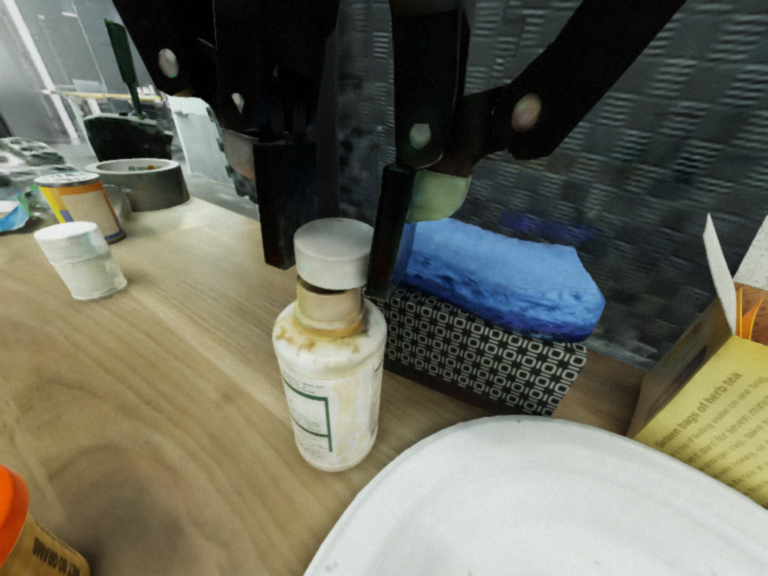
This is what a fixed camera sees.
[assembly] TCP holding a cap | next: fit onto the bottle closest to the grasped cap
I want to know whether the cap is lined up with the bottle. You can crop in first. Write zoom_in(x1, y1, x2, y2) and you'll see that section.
zoom_in(260, 200, 400, 340)
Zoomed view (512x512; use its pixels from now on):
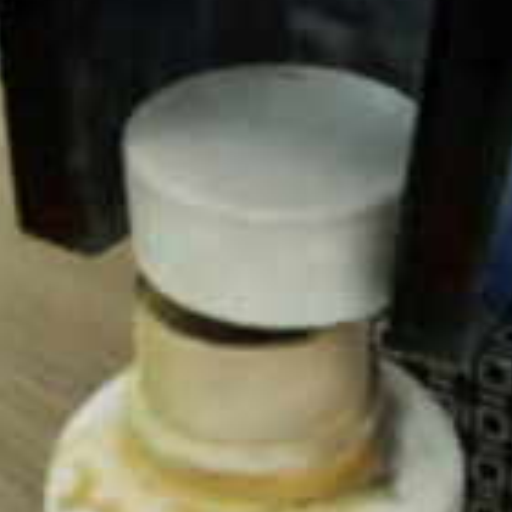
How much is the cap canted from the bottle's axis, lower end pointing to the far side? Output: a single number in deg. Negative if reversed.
5
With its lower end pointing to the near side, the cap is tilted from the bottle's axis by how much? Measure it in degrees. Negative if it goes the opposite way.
-5
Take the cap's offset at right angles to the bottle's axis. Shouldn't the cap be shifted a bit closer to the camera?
Yes
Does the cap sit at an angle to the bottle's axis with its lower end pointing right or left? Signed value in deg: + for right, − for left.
-1
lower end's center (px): [288, 237]
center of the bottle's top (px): [250, 285]
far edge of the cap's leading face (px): [283, 162]
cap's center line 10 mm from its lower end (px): [287, 140]
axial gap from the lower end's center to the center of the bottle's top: 4 mm
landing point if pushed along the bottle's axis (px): [290, 277]
